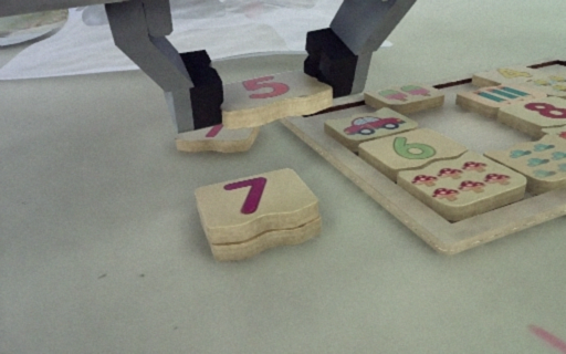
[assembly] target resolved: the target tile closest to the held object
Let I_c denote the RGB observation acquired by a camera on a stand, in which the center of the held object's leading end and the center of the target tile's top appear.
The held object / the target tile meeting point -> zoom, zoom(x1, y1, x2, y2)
zoom(90, 40, 390, 340)
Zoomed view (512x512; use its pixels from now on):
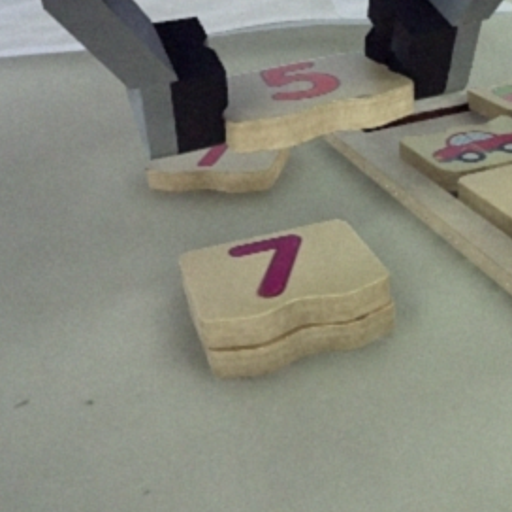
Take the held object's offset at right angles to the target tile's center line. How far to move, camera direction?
14.9 mm toward the camera.
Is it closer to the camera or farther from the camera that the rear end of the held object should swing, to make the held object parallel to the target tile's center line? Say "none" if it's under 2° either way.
none
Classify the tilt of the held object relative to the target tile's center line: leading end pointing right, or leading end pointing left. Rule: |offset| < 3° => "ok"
ok
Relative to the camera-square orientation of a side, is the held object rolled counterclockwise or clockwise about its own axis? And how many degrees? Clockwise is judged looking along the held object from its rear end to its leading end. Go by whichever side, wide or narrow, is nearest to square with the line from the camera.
Counterclockwise, 19°
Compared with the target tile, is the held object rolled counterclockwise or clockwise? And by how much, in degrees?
Counterclockwise, 3°
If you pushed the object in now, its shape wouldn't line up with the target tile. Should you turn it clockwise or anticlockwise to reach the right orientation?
Turn it clockwise.
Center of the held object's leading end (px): x=306, y=113
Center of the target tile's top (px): x=281, y=266
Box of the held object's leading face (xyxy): [199, 76, 423, 160]
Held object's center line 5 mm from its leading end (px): x=303, y=88
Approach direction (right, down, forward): [0.07, 0.88, 0.47]
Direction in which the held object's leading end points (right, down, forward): [0.08, 0.87, 0.49]
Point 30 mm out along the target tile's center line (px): x=264, y=114
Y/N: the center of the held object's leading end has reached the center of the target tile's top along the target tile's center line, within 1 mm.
No
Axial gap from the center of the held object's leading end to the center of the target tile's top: 24.5 mm
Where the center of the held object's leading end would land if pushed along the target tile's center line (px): x=315, y=226
